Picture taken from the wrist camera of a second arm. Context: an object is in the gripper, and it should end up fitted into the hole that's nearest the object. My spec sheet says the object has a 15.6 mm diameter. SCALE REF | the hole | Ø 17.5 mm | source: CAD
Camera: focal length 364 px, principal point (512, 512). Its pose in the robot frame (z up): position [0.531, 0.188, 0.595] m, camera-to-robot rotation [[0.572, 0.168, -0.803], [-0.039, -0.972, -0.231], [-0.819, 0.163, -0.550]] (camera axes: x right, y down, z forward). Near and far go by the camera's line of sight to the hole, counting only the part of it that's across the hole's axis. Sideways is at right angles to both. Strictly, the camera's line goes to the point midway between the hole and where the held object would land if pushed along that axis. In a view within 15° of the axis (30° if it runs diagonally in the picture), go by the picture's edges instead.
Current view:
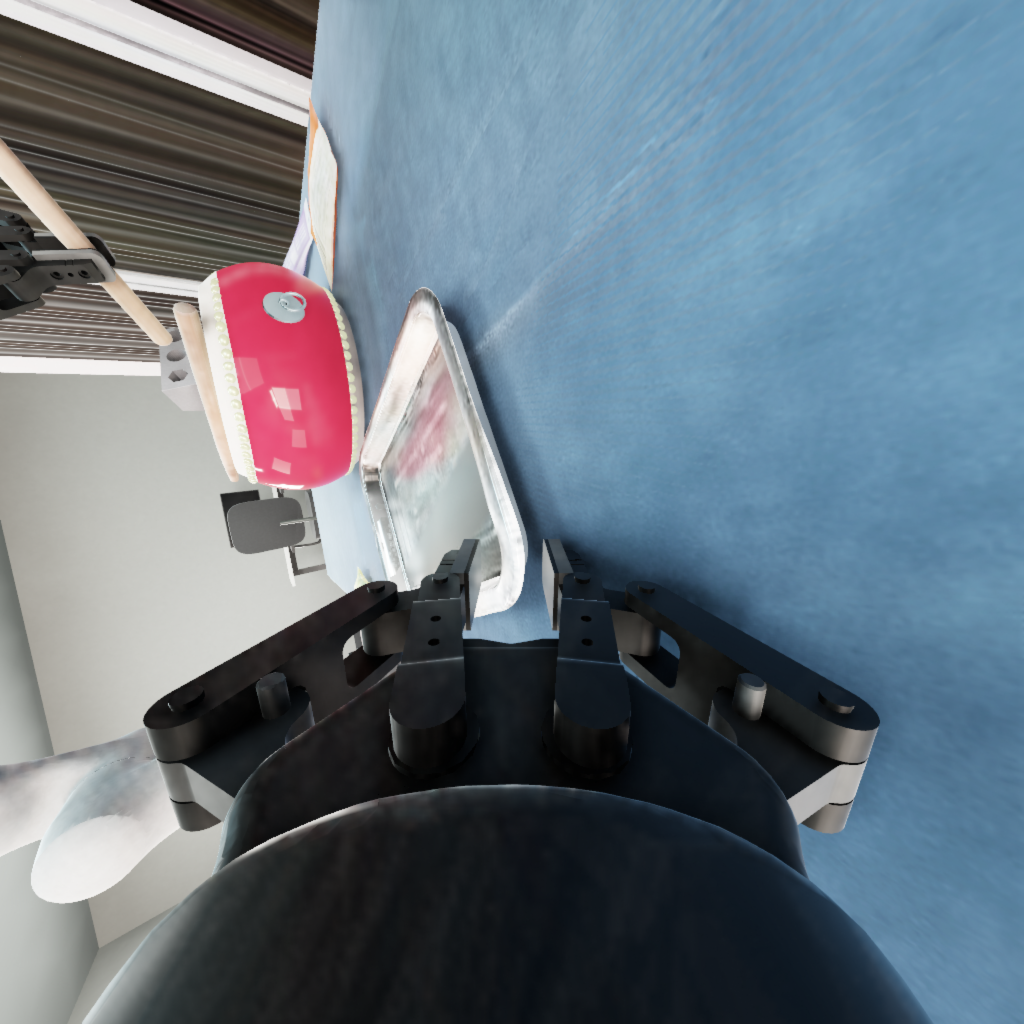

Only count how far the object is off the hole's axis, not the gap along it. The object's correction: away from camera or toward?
Toward the camera.
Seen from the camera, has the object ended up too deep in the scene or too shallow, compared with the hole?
Too deep
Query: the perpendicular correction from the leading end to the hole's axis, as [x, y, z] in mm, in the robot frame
[1.9, -2.1, -0.1]
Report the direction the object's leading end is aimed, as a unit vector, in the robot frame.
[-0.70, -0.62, -0.35]
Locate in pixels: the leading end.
(166, 342)
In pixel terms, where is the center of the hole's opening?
(176, 355)
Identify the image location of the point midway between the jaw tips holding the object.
(96, 257)
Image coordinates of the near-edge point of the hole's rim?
(180, 360)
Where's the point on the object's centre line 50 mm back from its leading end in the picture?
(122, 294)
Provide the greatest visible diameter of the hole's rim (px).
20 px
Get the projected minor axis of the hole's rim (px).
12 px
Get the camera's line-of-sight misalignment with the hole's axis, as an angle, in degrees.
56 deg
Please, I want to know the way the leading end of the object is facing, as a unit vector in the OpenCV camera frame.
[-0.09, 0.43, 0.90]
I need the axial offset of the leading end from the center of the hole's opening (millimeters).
12.8 mm
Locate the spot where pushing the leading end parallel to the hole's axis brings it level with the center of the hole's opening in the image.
(175, 353)
